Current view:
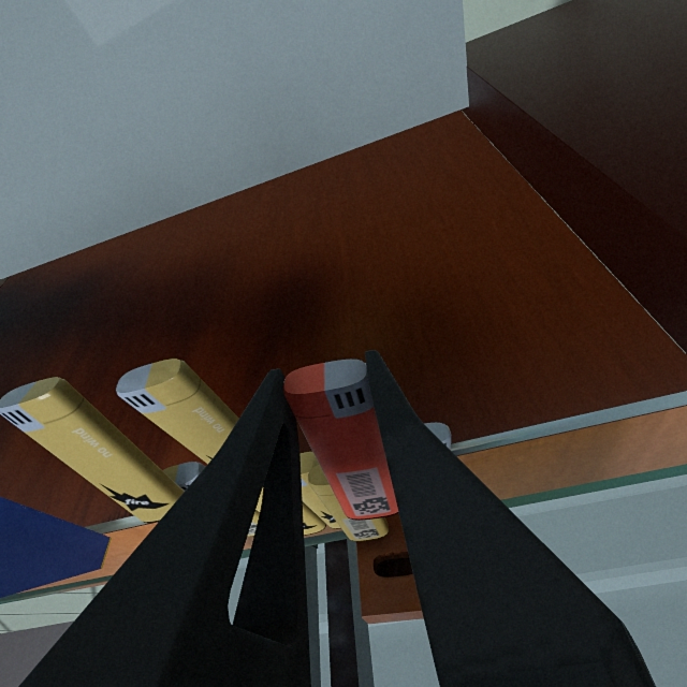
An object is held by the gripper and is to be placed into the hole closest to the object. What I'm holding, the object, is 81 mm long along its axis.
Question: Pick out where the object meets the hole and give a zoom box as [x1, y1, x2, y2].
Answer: [230, 380, 520, 670]
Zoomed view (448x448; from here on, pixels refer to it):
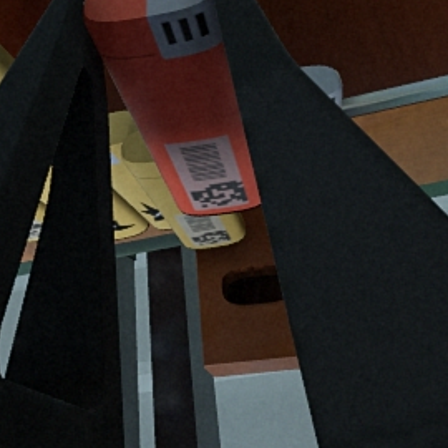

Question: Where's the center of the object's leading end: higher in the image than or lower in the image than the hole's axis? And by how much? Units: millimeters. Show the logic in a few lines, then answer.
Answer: Leading end at (222, 194), hole at (257, 284)
Gap along the axis ≈ 82.9 mm
Pushed straight in, it lands at (253, 274)
Its miss has a component of 10.5 px toward the top of the picture
Scale that way ≈ 3.07 px/mm
Offset = 10.5 / 3.07 = 3.4 mm
Answer: Higher, 3.4 mm

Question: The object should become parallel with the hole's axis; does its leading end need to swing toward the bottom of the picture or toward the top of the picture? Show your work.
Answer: Leading end at (222, 194)
50 mm back along its center line: (183, 90)
If it were straight, that would be at (189, 107)
The difference has a component of 19.0 px toward the top of the picture
At about 4.4 px/mm, that's 19.0 / 4.4 = 4.3 mm
Its back end leans asin(4.3 / 50) = 5° that way, so its leading end points toward the bottom of the picture
Answer: Up
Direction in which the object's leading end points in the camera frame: [0.22, 0.72, 0.66]
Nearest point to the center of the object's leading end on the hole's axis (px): (227, 207)
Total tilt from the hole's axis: 5°
